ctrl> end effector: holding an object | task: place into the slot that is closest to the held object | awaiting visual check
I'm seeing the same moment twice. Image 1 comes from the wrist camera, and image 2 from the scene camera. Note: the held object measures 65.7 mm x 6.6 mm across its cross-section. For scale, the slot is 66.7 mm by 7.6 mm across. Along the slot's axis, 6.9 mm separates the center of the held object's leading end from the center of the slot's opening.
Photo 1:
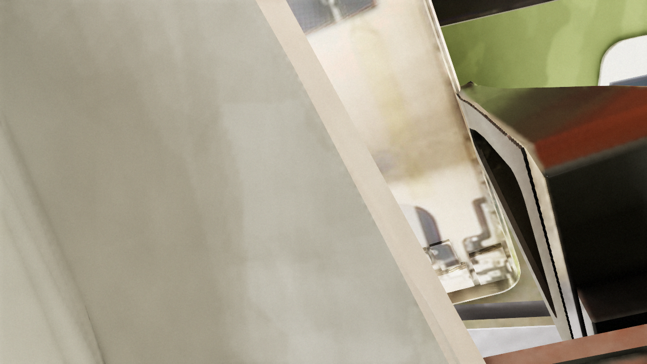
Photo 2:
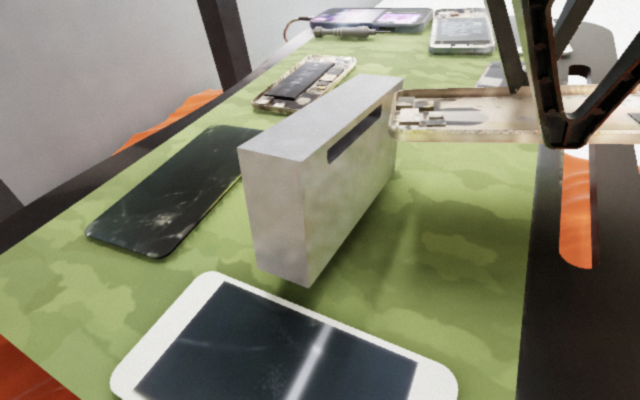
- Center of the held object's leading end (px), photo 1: [434, 303]
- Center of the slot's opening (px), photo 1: [511, 309]
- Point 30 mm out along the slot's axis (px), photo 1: [513, 249]
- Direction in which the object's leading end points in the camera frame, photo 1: [0.44, 0.75, 0.50]
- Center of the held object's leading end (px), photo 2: [390, 112]
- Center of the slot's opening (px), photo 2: [358, 130]
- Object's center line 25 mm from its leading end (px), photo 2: [439, 112]
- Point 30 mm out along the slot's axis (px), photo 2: [419, 141]
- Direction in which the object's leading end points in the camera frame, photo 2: [-0.97, -0.05, 0.24]
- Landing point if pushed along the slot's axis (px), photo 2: [378, 110]
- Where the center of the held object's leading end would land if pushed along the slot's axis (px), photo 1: [435, 316]
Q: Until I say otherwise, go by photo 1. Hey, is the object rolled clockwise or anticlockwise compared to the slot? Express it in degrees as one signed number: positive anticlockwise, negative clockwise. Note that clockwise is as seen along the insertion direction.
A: 1
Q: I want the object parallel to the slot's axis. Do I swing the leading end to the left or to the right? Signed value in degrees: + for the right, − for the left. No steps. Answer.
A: -14
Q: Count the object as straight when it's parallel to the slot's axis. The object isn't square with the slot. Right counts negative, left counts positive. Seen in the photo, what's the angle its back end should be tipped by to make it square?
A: -14°
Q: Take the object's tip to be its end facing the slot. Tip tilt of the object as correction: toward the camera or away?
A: As correction, the tip should be tilted 6° toward the camera.
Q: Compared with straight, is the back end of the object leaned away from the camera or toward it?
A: Toward the camera
